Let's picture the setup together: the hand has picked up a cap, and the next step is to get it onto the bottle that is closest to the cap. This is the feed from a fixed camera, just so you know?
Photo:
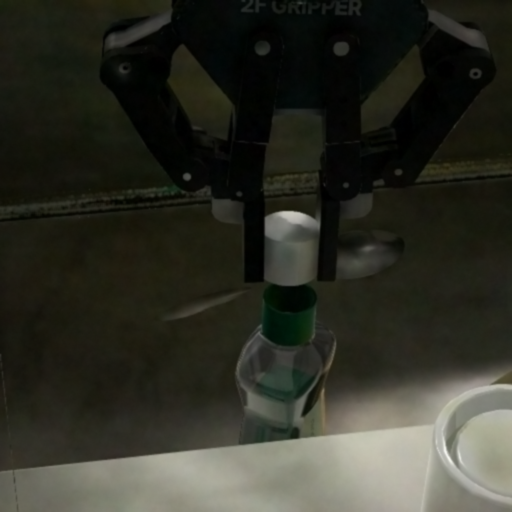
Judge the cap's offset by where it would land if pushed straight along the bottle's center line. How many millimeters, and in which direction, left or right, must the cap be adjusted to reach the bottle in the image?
1.5 mm, right
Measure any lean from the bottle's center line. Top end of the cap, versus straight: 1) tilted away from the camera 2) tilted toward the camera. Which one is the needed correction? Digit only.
2
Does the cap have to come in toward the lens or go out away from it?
in
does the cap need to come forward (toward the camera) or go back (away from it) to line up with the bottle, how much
forward, 1.8 mm
